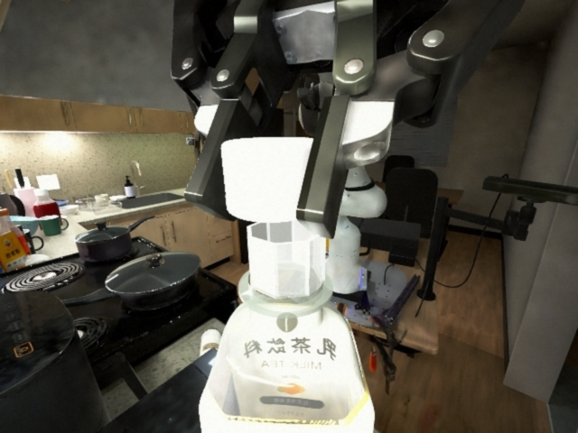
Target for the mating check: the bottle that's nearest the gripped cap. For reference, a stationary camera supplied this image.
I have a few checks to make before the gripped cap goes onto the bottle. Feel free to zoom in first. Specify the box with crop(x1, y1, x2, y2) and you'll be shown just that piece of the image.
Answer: crop(200, 130, 370, 300)
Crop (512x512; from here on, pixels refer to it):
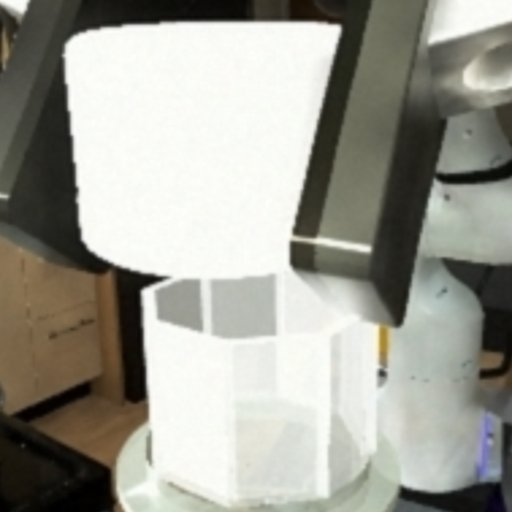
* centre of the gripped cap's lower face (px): (223, 228)
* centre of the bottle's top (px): (256, 296)
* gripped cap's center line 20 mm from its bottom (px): (213, 50)
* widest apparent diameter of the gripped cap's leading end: 279 px
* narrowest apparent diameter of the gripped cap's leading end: 103 px
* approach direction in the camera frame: [0.01, 0.96, 0.30]
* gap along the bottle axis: 6.1 mm
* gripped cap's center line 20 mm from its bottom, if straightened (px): (217, 48)
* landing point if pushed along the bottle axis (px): (225, 278)
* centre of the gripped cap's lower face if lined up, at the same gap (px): (255, 243)
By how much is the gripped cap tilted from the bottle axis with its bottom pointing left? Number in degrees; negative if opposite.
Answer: -1
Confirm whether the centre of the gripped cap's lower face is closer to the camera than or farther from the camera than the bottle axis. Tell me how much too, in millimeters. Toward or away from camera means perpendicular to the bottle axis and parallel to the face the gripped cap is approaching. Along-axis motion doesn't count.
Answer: farther, 6.5 mm
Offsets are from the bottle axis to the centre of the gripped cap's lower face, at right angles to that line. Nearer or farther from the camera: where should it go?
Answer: nearer
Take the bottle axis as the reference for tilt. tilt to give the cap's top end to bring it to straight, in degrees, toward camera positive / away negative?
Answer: -7°
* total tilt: 7°
